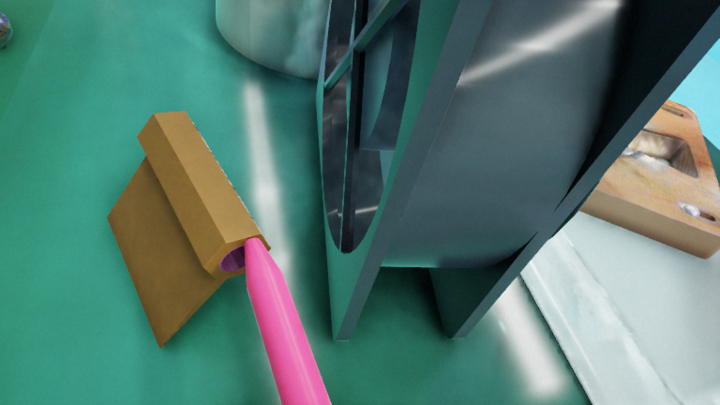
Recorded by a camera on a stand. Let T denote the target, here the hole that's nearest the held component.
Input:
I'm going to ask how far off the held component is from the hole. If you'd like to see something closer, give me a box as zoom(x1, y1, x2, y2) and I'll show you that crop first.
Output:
zoom(180, 185, 400, 405)
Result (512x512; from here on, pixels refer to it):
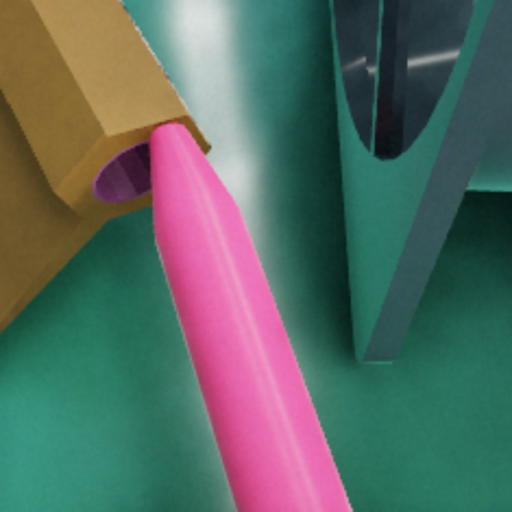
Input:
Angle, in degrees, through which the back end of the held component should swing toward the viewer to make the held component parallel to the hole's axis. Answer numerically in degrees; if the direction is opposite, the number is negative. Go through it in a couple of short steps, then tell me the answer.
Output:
If it were straight, the held component would be seen about 58° from end-on
It's seen about 51° from end-on
Its back end leans 58 - 51 = 7° toward the viewer, so its leading end points away from the viewer
Final answer: -7
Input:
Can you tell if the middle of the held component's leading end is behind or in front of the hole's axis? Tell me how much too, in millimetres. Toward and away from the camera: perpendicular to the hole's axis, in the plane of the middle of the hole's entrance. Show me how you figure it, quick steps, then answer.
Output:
Leading end at [168, 136], hole at [138, 171]
Gap along the axis ≈ 1.0 mm
Pushed straight in, it lands at [164, 129]
Its miss has a component of 23.4 px toward the viewer
Scale that way ≈ 5.01 px/mm
Offset = 23.4 / 5.01 = 4.7 mm
Final answer: 4.7 mm in front
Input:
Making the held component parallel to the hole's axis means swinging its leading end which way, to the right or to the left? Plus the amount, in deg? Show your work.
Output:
Leading end at [168, 136]
30 mm back along its center line: [255, 398]
If it were straight, that would be at [316, 384]
The difference has a component of 59.3 px to the left
At about 12.04 px/mm, that's 59.3 / 12.04 = 4.9 mm
Its back end leans asin(4.9 / 30) = 9° that way, so its leading end points to the right
Final answer: 9° left
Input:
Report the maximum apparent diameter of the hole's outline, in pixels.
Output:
91
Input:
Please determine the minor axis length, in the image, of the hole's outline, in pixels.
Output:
45
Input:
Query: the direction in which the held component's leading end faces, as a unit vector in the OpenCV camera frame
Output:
[-0.40, -0.68, 0.62]
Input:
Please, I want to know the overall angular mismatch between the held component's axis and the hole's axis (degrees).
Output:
12
